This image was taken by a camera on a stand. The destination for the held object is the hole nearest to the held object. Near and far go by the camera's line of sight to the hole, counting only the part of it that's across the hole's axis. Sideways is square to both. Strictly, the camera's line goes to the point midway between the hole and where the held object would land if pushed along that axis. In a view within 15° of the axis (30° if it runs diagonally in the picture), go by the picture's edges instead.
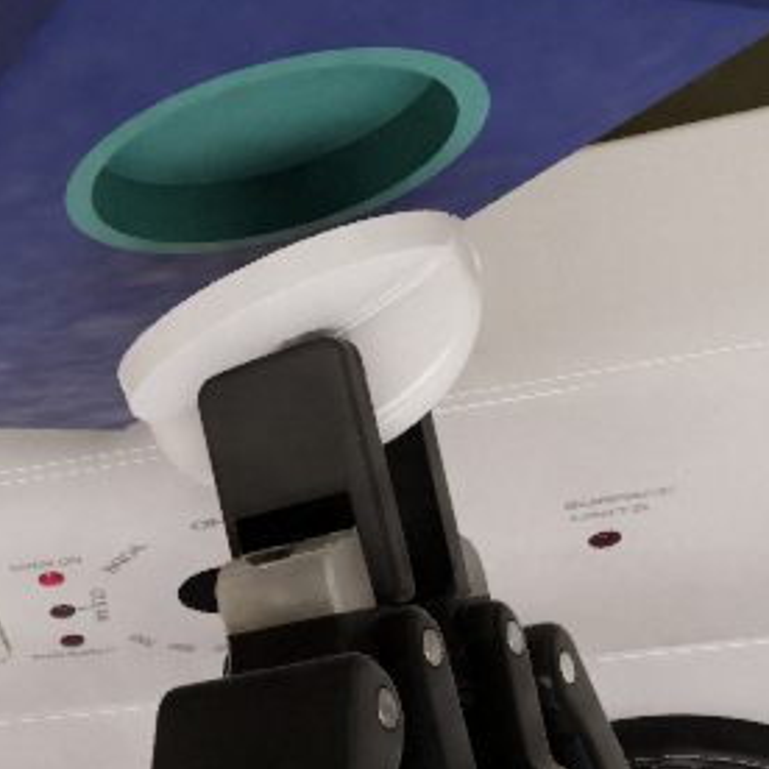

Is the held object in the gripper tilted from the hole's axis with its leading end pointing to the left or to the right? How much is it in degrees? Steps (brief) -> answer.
Leading end at (285, 311)
10 mm back along its center line: (310, 371)
If it were straight, that would be at (294, 375)
The difference has a component of 16.3 px to the right
At about 7.45 px/mm, that's 16.3 / 7.45 = 2.2 mm
Its tail end leans asin(2.2 / 10) = 13° that way, so its leading end points to the left
So: Left, 13°
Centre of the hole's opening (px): (266, 164)
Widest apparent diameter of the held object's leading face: 378 px
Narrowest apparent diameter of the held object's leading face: 105 px
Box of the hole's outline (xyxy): [90, 65, 458, 242]
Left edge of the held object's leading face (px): (120, 381)
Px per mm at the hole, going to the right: 7.3
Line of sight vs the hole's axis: 65°
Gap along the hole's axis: 23.6 mm
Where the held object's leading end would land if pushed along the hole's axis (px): (263, 164)
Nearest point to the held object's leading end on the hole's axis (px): (288, 311)
